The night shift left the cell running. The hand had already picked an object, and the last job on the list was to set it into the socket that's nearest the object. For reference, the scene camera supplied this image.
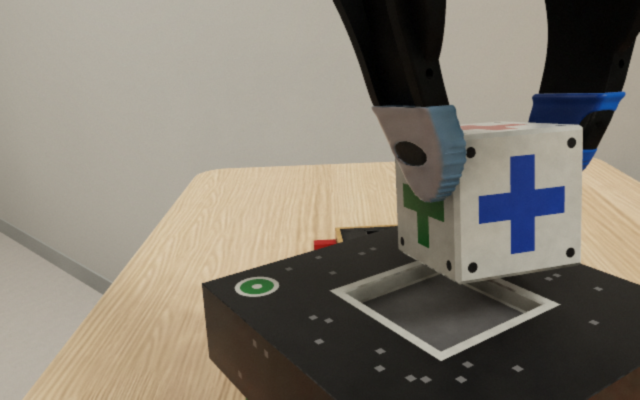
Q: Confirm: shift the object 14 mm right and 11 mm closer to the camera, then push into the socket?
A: No. That move goes the wrong way. Tilt the object's top 4° right and 8° closer to the camera, pivoting on its lower end. Turn it 17° counterclockwise, as seen from its top. Shift the object 14 mm left and 11 mm closer to the camera. Then guide it straight in.
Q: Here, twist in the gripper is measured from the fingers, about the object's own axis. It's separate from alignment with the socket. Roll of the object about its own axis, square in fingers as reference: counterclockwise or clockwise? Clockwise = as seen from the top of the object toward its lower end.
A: Clockwise
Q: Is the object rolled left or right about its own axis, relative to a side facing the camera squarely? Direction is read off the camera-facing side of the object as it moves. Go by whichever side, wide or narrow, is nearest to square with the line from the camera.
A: Right
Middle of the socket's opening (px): [441, 297]
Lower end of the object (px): [483, 258]
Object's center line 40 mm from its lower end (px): [482, 150]
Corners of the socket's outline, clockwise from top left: [344, 291], [441, 257], [543, 303], [440, 350]
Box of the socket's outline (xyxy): [344, 257, 543, 350]
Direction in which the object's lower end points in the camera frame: [0.06, 0.98, 0.17]
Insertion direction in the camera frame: [0.03, 0.95, 0.31]
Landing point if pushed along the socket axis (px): [481, 286]
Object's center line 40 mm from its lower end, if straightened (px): [490, 152]
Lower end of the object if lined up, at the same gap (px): [442, 268]
